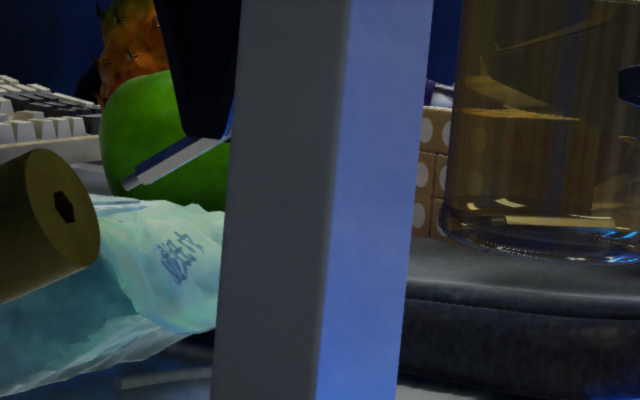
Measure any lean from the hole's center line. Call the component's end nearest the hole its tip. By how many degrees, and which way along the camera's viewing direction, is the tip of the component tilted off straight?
4° away from the camera

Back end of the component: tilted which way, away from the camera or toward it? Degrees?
Toward the camera, 4°

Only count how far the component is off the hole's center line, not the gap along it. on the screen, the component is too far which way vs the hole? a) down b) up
a

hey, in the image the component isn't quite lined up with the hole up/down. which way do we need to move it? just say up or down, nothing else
up

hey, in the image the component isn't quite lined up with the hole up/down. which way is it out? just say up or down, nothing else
down

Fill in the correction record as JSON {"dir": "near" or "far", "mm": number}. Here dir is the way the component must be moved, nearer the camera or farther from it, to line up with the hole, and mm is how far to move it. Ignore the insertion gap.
{"dir": "near", "mm": 2.9}

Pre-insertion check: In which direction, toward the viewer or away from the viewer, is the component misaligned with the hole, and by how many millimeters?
Away from the viewer, 2.9 mm

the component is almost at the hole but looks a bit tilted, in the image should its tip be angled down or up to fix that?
its tip should be angled up.
